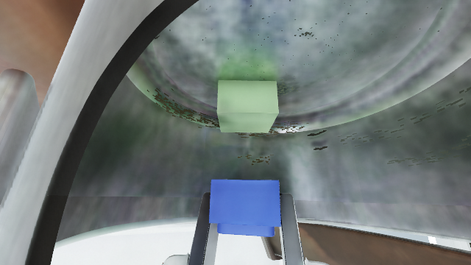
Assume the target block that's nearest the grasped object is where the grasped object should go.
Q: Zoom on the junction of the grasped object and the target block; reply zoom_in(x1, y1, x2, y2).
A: zoom_in(120, 65, 320, 265)
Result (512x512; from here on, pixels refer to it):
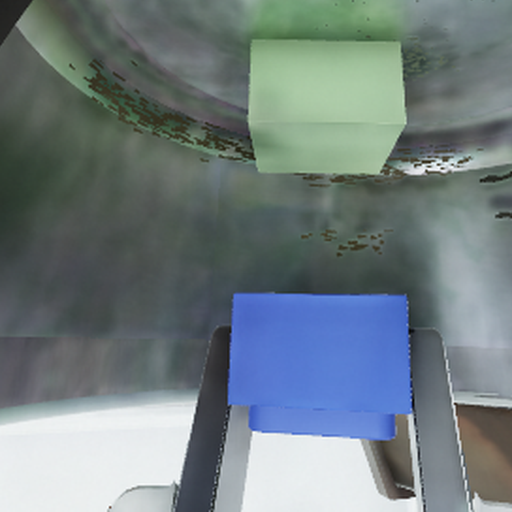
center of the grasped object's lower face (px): [327, 296]
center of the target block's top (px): [322, 151]
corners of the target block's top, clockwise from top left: [247, 120], [407, 122], [379, 175], [257, 174]
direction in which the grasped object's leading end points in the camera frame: [0.02, -0.96, 0.28]
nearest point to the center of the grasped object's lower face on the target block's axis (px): [324, 296]
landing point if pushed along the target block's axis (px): [325, 155]
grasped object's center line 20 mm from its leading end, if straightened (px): [328, 401]

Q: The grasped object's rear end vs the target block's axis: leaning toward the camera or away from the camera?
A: away

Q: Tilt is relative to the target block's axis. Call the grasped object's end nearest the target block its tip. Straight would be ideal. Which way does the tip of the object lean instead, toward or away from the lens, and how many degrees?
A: Toward the lens, 3°

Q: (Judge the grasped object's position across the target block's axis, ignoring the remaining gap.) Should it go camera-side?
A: Yes.

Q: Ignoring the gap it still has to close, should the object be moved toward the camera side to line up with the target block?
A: Yes

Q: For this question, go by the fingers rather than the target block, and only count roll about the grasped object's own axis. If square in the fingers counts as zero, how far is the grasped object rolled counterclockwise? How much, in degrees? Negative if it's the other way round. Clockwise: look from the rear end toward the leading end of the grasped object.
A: 2

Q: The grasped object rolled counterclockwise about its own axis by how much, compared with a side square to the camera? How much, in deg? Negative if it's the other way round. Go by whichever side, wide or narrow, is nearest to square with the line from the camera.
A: 7

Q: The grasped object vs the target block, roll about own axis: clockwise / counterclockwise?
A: counterclockwise
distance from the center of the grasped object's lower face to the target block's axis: 2.0 mm
